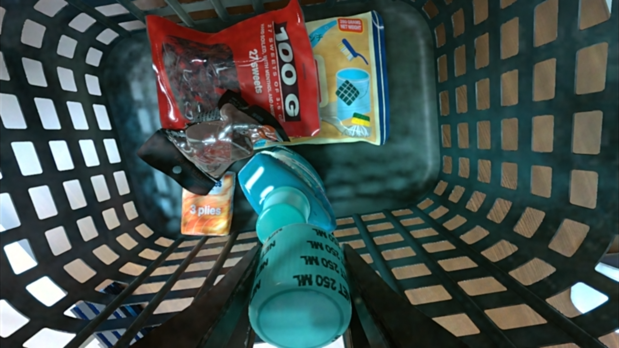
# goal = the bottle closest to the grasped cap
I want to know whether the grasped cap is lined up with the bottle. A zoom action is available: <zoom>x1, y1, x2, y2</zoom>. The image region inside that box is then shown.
<zoom>220, 150, 390, 320</zoom>
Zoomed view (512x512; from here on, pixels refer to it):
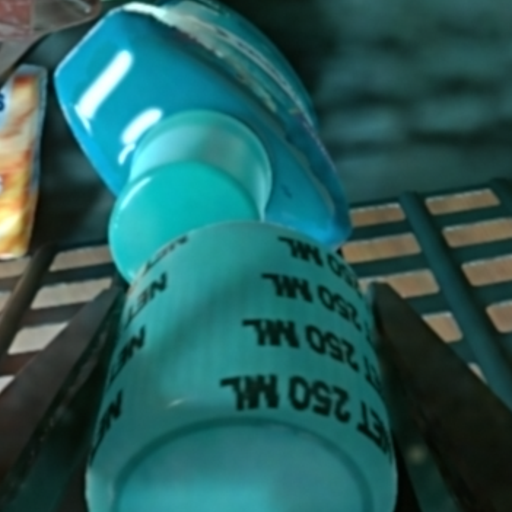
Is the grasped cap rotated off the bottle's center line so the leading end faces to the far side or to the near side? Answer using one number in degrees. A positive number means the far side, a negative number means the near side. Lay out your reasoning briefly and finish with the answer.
Leading end at (246, 317)
20 mm back along its center line: (243, 443)
If it were straight, that would be at (243, 414)
The difference has a component of 30.5 px to the far side
At about 8.17 px/mm, that's 30.5 / 8.17 = 3.7 mm
Its back end leans asin(3.7 / 20) = 11° that way, so its leading end points to the near side
Answer: -11
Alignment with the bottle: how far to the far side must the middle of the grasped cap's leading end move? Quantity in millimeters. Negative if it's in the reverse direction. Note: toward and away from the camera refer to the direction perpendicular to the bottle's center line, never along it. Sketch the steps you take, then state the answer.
Leading end at (246, 317), bottle at (185, 238)
Gap along the axis ≈ 13.1 mm
Pushed straight on, it lands at (248, 273)
Its miss has a component of 27.2 px to the far side
Scale that way ≈ 5.97 px/mm
Offset = 27.2 / 5.97 = 4.6 mm
Answer: -4.6
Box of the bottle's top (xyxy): [108, 164, 262, 309]
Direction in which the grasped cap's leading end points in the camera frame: [-0.01, -0.35, 0.94]
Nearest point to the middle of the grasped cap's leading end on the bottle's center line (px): (175, 277)
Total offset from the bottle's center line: 11.4 mm
